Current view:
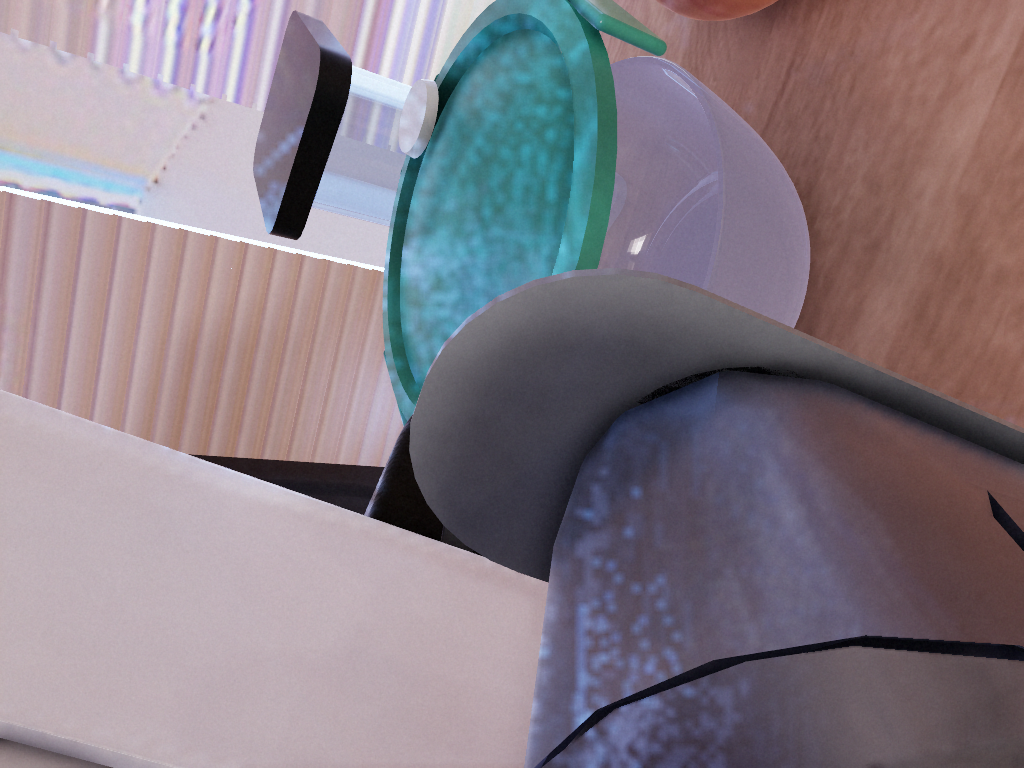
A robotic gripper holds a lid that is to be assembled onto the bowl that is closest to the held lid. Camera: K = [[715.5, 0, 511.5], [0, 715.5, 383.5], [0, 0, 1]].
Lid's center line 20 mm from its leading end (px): [473, 226]
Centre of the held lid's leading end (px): [525, 239]
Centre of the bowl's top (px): [579, 252]
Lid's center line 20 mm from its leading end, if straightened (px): [473, 225]

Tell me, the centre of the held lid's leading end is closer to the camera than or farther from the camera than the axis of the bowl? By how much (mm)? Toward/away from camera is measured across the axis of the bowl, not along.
7 mm closer

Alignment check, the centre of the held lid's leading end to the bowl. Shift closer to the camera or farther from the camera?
Farther
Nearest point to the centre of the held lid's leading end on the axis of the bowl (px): [517, 236]

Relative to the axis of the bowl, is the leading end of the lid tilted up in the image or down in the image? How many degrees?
1 degree up

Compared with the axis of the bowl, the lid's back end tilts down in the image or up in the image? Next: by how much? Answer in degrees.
1 degree down
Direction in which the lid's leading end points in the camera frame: [0.86, 0.11, 0.50]
